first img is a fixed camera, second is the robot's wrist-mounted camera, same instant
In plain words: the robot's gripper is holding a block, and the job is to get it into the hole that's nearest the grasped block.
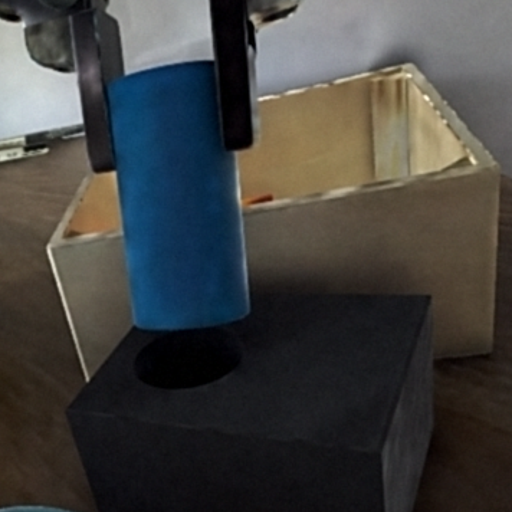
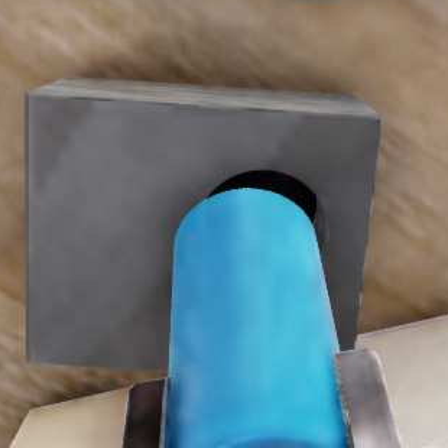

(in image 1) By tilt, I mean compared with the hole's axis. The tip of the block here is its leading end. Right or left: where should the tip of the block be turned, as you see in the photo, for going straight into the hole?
right

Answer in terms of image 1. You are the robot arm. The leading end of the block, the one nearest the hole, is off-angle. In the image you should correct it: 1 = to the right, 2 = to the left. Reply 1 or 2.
1

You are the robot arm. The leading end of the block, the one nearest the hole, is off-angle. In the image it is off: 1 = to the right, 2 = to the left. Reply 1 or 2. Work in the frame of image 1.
2

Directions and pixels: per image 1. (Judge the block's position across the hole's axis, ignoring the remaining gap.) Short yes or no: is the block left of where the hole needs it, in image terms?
No

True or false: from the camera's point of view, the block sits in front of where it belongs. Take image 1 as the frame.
True

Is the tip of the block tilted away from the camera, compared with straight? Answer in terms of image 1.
No

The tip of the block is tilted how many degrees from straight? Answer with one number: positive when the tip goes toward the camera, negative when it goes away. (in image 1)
+20°
